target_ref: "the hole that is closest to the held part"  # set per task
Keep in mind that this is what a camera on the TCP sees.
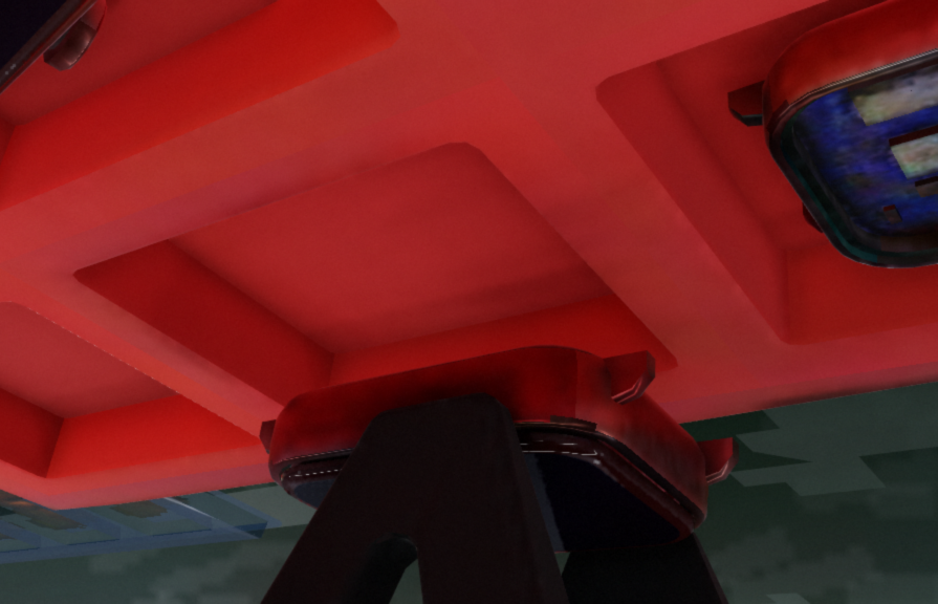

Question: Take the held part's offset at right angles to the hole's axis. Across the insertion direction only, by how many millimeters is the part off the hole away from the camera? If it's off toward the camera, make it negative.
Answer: -12.8 mm
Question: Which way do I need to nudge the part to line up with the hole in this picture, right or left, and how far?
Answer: Left, 16.0 mm
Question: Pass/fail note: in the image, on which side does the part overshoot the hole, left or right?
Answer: Right
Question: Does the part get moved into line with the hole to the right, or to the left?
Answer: left
